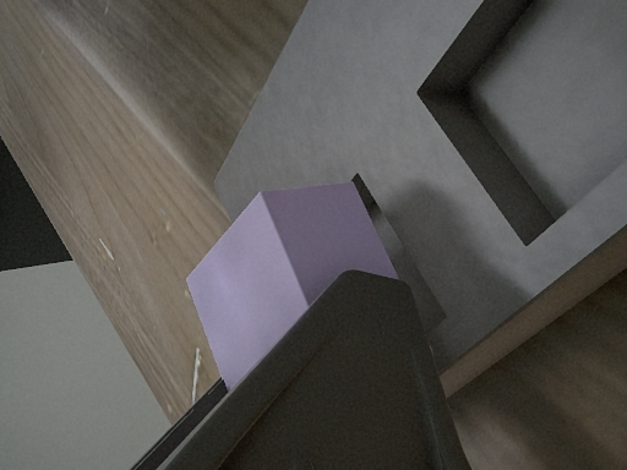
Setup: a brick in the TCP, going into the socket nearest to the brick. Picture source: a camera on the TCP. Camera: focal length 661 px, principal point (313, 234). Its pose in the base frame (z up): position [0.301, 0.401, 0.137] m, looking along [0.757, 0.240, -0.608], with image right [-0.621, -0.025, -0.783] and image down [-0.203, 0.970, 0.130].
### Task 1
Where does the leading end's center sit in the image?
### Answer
(341, 302)

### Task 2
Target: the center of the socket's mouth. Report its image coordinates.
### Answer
(356, 288)

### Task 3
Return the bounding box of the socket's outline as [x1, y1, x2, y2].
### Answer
[287, 171, 447, 396]

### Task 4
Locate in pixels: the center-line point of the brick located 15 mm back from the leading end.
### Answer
(272, 319)

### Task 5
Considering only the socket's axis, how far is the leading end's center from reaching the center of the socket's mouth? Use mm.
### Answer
10 mm

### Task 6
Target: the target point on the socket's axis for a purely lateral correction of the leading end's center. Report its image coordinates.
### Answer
(316, 298)

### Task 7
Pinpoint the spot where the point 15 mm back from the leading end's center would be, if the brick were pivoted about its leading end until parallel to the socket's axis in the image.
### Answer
(272, 319)

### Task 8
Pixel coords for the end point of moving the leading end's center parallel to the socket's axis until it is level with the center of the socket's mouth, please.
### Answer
(382, 291)

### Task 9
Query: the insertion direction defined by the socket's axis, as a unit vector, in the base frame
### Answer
[0.00, 0.00, -1.00]

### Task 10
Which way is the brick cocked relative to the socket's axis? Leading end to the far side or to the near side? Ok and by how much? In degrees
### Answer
0°

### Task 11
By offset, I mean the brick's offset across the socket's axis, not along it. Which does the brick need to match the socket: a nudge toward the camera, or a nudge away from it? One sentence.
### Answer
It needs a nudge away from the camera.

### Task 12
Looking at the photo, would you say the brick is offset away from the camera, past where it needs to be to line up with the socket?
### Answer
No

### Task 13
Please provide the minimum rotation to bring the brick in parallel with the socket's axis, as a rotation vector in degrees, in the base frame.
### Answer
[0, 0, 0]

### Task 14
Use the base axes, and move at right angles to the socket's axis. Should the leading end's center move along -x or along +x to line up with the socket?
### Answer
+x

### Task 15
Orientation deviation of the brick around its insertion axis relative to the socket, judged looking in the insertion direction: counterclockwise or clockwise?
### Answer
clockwise

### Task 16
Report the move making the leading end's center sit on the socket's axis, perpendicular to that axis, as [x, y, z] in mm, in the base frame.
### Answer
[7.1, 1.2, 0.0]

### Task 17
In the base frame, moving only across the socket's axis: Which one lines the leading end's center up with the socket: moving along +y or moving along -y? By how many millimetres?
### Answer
+y, 1 mm

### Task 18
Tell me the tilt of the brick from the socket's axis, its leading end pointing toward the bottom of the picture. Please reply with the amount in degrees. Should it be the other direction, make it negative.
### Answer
0
